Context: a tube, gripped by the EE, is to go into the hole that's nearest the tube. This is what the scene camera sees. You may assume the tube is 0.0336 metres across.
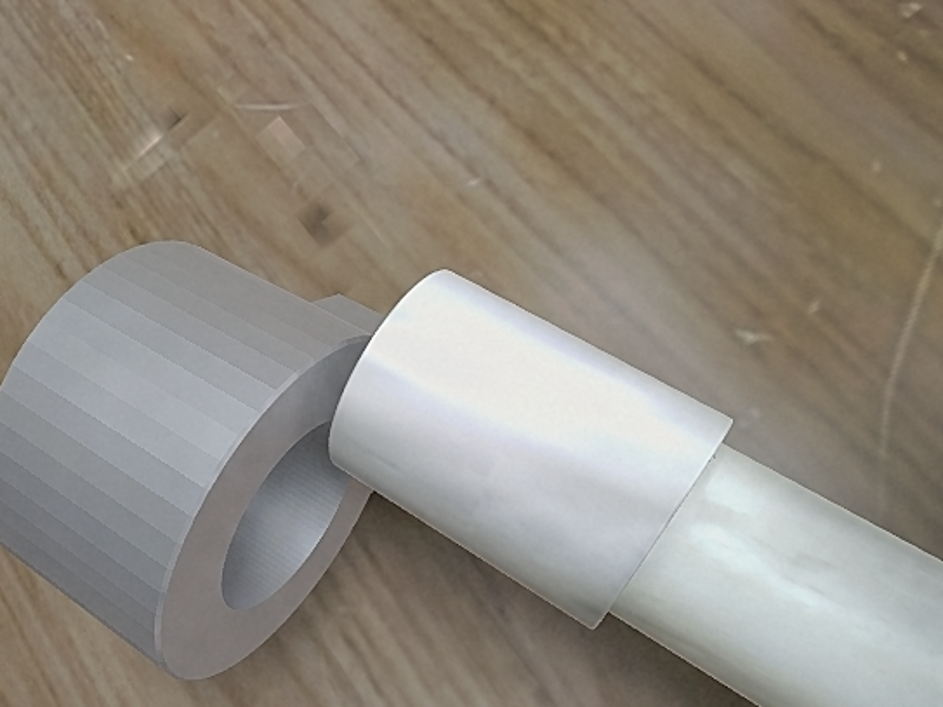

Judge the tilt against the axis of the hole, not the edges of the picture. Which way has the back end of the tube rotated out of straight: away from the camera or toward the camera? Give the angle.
Away from the camera, 3.4°
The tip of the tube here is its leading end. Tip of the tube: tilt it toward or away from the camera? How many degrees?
Away, 3.4°
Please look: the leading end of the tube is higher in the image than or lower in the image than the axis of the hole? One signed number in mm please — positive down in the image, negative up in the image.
-27.4
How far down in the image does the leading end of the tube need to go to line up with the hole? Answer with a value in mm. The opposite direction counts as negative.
27.4
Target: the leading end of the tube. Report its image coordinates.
(393, 371)
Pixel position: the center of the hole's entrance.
(292, 516)
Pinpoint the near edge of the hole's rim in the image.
(248, 504)
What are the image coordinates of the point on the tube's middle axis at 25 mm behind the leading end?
(538, 455)
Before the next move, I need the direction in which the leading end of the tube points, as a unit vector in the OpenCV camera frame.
[-0.78, -0.52, 0.33]
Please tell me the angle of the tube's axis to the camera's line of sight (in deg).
73.1
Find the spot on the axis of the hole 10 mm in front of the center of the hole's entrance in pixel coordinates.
(343, 548)
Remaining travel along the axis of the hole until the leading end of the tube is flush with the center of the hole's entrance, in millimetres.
3.8 mm
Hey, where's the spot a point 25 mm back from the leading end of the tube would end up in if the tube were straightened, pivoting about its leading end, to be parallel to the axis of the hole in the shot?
(540, 447)
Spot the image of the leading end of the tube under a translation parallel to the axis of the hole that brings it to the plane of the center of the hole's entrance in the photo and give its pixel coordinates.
(372, 360)
